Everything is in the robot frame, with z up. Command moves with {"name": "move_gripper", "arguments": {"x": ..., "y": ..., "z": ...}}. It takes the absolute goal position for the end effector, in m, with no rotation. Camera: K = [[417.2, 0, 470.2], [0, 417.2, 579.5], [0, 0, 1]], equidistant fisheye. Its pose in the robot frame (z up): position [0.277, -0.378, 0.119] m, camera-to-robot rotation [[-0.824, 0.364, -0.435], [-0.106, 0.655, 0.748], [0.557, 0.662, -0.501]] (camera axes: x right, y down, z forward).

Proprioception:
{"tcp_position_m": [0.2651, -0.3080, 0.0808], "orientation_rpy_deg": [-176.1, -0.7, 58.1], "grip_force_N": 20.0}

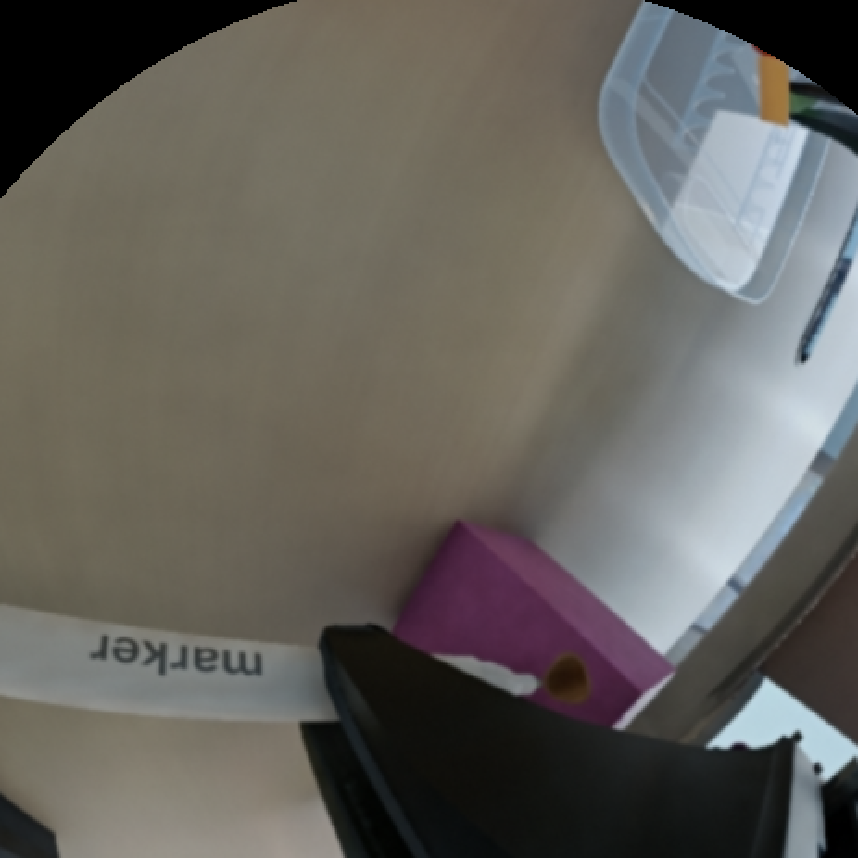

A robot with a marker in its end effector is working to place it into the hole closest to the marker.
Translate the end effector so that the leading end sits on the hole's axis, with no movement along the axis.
{"name": "move_gripper", "arguments": {"x": 0.2651, "y": -0.3080, "z": 0.0822}}
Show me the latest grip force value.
20.0 N
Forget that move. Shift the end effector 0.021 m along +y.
{"name": "move_gripper", "arguments": {"x": 0.2651, "y": -0.2870, "z": 0.0808}}
